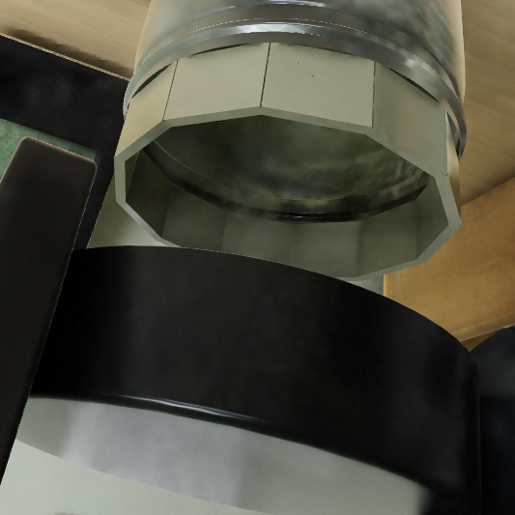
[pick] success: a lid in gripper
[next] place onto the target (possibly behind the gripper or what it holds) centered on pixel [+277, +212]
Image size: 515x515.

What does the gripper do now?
Move the lid 3.0 mm right and 1.8 mm farther from the camera. Then slide it straight on.

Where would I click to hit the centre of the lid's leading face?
(233, 349)

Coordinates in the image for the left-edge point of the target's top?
(112, 188)

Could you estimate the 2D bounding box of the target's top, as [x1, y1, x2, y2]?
[114, 110, 461, 282]

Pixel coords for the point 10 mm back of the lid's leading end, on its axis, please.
(217, 442)

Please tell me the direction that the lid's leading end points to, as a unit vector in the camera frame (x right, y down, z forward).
[0.21, -0.81, 0.55]

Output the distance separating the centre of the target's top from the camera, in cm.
8.7 cm

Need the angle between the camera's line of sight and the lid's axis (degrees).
72

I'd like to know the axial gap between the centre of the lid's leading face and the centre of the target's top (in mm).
19.3

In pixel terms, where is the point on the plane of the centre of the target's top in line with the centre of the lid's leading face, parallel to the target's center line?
(254, 202)

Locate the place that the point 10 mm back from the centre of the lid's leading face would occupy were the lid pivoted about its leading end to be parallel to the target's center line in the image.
(219, 443)

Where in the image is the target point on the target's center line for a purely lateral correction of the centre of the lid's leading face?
(259, 358)

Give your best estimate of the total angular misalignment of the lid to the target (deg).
2
